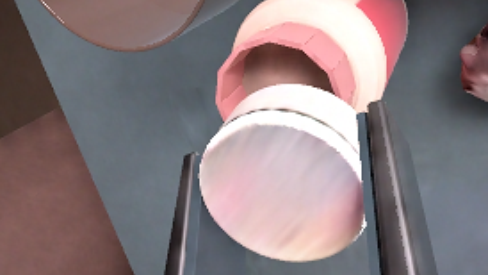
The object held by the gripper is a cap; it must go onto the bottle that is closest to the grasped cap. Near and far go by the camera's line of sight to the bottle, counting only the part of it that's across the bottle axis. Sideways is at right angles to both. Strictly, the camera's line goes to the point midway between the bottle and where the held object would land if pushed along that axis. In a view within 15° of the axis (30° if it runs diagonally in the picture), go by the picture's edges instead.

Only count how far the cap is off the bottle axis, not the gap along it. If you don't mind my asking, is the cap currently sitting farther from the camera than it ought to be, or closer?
farther
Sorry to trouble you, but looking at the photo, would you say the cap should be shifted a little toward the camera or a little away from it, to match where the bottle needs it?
toward
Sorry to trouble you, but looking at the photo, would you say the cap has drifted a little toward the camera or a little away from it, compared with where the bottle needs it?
away
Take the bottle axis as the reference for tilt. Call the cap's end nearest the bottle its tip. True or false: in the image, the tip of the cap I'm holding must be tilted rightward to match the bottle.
True
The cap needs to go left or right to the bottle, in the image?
Left
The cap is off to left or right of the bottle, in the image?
Right
